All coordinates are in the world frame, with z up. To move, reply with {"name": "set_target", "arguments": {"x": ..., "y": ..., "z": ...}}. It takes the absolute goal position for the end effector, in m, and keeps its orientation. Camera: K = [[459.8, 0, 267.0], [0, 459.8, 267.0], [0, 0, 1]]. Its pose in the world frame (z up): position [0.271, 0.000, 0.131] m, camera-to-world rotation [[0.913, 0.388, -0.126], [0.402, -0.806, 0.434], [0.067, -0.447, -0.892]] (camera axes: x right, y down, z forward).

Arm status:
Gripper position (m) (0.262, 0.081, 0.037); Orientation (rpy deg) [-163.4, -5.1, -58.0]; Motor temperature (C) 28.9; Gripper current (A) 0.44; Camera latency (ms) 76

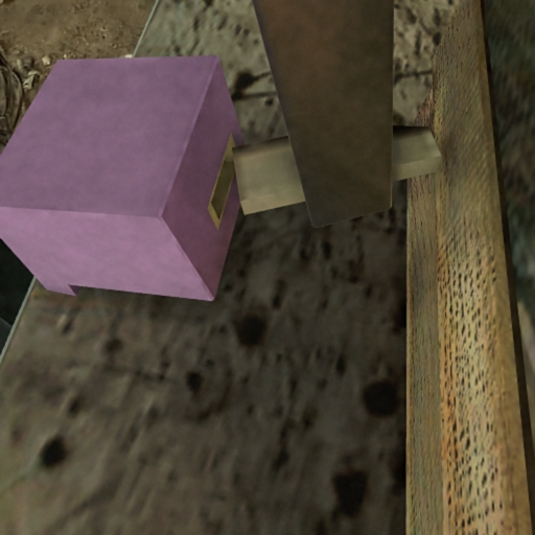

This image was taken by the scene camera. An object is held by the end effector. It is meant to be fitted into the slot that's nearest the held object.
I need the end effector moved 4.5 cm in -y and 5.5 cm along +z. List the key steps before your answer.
Now at (0.262, 0.081, 0.037)
Move by (0.000, -0.045, 0.055)
x: 0.262 + 0.000 = 0.262
y: 0.081 - 0.045 = 0.036
z: 0.037 + 0.055 = 0.092
Final answer: {"name": "set_target", "arguments": {"x": 0.262, "y": 0.036, "z": 0.092}}
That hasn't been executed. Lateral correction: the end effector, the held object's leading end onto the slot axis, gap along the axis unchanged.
{"name": "set_target", "arguments": {"x": 0.262, "y": 0.081, "z": 0.037}}
